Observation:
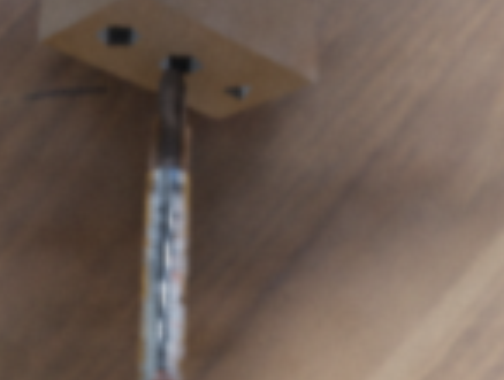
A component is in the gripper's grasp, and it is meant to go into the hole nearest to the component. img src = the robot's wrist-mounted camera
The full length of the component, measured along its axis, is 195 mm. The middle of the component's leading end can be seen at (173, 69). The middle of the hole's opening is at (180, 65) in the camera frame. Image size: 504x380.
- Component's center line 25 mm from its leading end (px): (169, 179)
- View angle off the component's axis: 59°
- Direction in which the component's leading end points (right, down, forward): [0.03, -0.92, 0.39]
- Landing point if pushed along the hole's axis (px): (173, 61)
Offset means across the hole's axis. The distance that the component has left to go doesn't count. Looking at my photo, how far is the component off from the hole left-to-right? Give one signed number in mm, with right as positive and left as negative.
-1.6 mm
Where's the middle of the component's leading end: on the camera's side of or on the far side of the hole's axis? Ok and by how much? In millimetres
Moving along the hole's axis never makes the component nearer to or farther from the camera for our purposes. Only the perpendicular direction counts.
1.7 mm to the camera's side
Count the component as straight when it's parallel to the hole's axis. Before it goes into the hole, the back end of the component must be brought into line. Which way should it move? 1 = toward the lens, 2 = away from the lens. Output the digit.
2
